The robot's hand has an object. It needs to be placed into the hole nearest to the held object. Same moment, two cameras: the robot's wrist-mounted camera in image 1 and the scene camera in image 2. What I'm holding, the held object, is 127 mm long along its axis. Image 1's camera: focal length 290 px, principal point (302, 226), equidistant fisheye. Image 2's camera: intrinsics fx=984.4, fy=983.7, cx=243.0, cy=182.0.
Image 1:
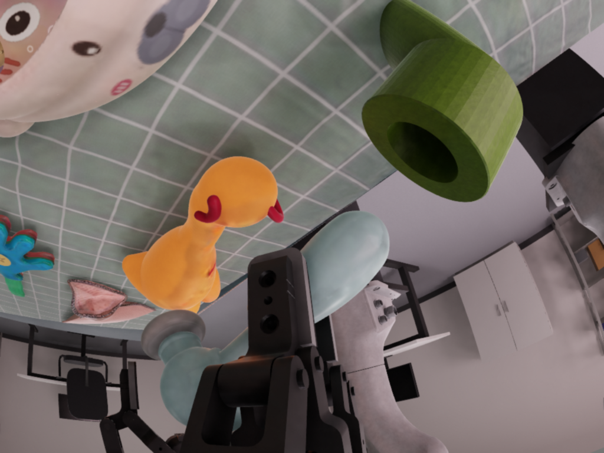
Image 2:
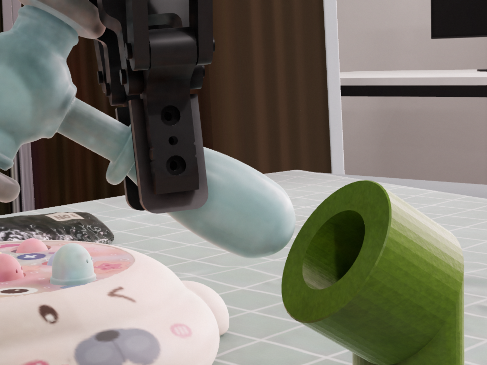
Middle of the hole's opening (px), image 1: (421, 154)
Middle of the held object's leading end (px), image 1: (379, 221)
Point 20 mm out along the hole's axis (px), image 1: (395, 190)
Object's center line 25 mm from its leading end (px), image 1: (340, 260)
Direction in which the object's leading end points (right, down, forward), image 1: [0.72, -0.66, 0.19]
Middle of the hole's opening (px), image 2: (332, 249)
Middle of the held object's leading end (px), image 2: (289, 237)
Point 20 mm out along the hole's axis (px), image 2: (294, 225)
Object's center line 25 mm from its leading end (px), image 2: (229, 204)
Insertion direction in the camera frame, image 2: [0.77, 0.48, 0.42]
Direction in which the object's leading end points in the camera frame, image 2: [0.86, 0.47, 0.21]
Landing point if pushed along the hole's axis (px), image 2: (350, 274)
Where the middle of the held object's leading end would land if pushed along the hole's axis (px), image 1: (414, 172)
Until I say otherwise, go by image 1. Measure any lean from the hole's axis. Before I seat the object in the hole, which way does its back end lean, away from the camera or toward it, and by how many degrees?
Toward the camera, by 11 degrees.
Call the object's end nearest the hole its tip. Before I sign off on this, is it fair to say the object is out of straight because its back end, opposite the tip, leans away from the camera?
No
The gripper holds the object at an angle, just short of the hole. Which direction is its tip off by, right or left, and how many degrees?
Right, 7 degrees
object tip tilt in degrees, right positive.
7
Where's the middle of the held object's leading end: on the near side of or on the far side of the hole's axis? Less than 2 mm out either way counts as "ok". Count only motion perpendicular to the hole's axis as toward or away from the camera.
Far side
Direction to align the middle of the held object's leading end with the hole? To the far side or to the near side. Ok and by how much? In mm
20.0 mm to the near side
